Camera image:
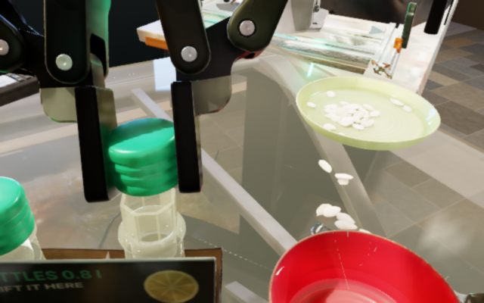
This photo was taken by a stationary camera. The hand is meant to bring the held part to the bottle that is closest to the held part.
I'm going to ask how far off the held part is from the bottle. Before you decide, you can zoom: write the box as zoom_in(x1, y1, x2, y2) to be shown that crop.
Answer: zoom_in(80, 90, 220, 230)
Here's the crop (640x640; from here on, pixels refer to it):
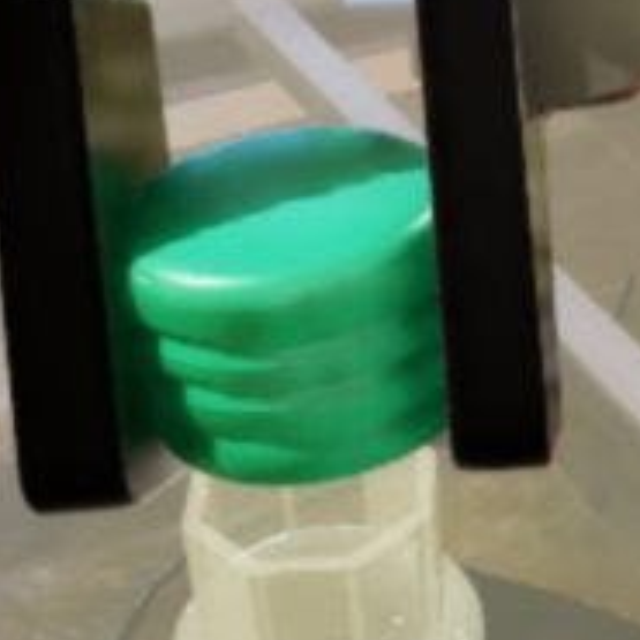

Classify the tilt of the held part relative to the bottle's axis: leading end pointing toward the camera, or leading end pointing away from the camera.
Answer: Toward

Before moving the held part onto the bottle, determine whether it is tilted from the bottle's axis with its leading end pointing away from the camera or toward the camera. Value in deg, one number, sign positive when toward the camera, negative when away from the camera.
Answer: 4

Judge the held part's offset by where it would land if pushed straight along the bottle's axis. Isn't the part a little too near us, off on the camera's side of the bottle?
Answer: No

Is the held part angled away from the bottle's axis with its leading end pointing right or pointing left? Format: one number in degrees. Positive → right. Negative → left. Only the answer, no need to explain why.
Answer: 5

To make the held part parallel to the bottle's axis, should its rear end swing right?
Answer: Yes

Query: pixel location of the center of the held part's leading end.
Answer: [323, 391]

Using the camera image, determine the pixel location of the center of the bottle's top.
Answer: [312, 488]

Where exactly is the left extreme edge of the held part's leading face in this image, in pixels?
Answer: [155, 424]

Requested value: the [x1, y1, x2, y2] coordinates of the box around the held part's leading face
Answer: [155, 304, 487, 494]

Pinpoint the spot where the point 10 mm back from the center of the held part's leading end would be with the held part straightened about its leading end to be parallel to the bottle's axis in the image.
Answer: [312, 286]

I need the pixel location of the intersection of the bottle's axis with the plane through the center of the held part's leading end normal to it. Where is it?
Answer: [303, 420]

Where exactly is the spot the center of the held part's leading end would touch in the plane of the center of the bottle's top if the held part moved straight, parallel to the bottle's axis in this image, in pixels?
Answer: [331, 458]
